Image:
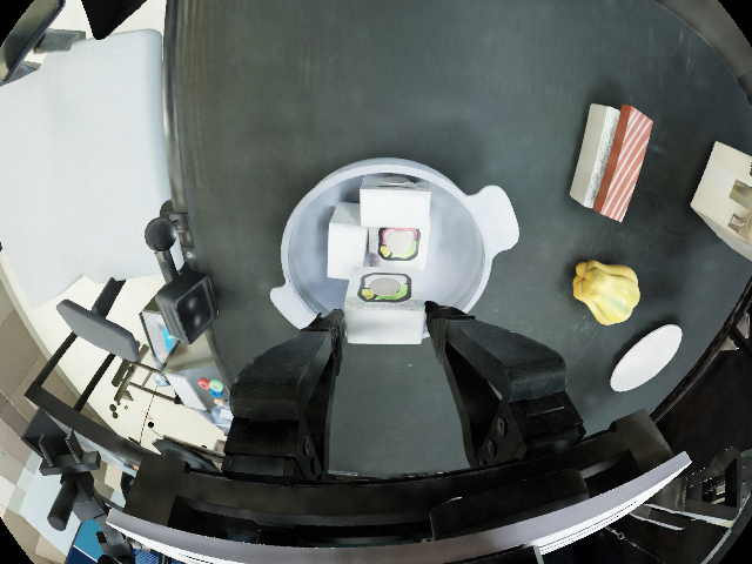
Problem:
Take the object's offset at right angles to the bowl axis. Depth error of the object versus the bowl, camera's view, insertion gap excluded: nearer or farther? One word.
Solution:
farther
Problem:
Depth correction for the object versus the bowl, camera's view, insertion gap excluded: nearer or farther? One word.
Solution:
nearer
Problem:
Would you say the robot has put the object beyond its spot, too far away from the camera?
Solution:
Yes
